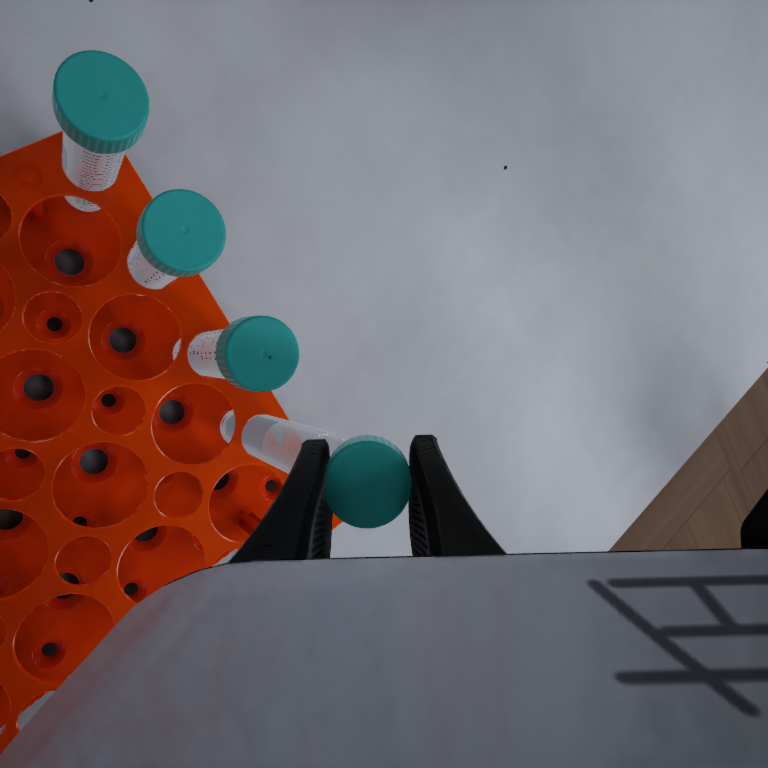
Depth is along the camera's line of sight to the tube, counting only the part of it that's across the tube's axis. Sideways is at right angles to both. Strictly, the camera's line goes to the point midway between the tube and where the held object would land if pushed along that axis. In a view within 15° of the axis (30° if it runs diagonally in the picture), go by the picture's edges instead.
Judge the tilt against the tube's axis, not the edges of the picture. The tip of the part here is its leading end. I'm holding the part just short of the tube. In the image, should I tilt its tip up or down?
Down
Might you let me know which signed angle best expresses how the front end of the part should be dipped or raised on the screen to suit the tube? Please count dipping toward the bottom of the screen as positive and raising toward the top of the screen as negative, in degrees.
+10°
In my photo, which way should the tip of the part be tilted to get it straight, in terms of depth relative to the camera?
Toward the camera
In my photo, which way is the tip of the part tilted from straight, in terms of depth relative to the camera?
Away from the camera
